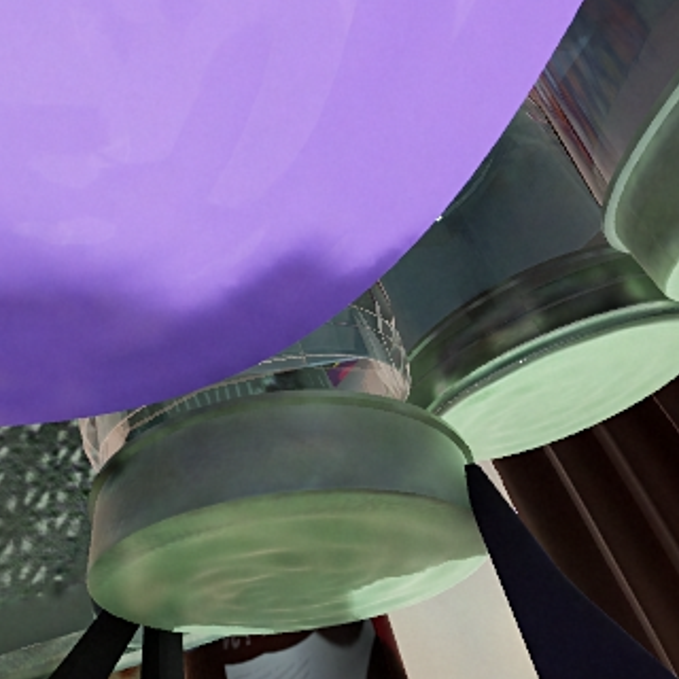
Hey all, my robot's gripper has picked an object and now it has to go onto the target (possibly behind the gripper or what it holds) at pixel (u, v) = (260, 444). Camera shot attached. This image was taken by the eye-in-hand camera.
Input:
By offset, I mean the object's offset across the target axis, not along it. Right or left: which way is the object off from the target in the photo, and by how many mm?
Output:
Right, 2 mm

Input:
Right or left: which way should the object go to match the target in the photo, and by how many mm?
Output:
Left, 2 mm

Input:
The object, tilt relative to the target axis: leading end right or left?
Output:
Right

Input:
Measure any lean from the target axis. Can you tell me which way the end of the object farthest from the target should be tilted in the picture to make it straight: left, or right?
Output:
Right

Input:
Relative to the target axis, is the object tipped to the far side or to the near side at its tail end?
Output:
Near side

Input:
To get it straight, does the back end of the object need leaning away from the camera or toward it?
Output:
Away from the camera

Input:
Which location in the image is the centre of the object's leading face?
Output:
(285, 517)

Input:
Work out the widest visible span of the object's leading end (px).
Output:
385 px

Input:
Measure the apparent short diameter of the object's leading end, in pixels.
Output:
186 px

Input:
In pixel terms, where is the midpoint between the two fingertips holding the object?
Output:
(289, 531)

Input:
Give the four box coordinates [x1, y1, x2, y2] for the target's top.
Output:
[91, 354, 410, 495]

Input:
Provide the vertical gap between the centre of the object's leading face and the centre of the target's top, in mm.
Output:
22 mm

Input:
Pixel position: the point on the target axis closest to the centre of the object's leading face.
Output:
(280, 519)

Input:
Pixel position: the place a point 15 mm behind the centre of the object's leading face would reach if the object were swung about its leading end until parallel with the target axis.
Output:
(301, 573)

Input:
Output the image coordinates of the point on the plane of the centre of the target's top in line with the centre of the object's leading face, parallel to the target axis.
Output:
(265, 442)
